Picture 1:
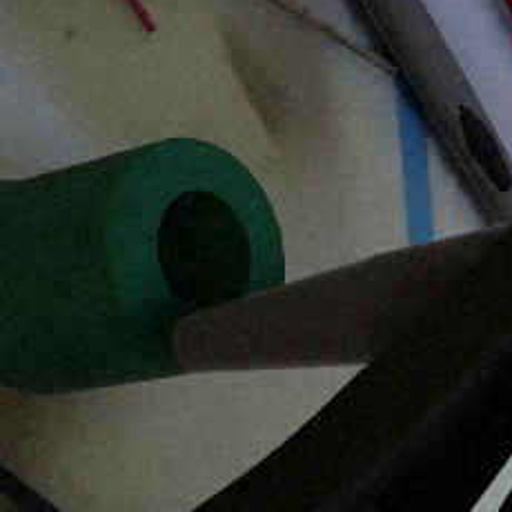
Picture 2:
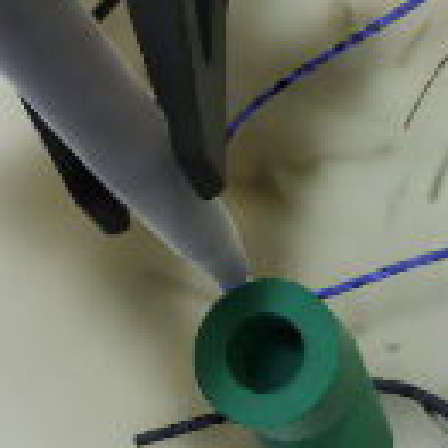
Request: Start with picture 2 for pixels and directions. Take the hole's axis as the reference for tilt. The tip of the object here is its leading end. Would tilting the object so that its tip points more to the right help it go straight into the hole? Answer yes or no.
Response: yes

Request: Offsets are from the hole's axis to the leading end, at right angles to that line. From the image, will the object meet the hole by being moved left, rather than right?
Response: No

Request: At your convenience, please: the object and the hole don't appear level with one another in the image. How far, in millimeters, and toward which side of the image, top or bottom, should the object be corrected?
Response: Toward the bottom, 13.4 mm

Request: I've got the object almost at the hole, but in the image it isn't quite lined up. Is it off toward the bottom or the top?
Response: top

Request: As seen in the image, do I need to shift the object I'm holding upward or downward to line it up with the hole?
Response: downward

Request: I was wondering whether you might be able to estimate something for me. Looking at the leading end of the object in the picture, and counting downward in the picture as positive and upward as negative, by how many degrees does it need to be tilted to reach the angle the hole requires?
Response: -2.6°

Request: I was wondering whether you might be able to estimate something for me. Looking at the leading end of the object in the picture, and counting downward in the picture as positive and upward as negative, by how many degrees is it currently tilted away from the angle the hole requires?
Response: +2.6°
